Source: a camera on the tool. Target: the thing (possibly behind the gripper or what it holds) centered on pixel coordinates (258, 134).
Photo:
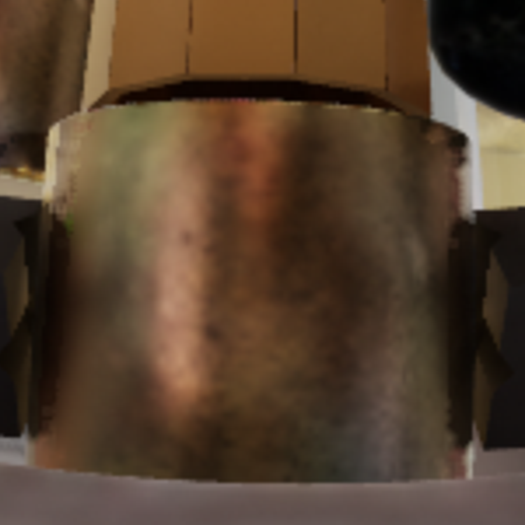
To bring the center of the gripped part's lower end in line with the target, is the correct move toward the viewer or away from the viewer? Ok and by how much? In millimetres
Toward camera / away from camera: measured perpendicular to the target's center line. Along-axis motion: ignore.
1.5 mm away
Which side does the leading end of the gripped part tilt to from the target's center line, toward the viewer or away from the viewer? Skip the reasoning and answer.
toward
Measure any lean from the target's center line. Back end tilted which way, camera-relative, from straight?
Away from the camera.
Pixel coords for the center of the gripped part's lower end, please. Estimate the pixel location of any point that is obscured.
(260, 150)
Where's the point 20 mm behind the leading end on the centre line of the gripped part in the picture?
(254, 357)
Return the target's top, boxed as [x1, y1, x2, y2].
[83, 73, 431, 176]
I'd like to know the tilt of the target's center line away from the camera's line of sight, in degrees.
73
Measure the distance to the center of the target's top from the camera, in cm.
9.5 cm
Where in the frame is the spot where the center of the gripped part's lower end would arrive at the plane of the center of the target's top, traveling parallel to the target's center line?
(260, 129)
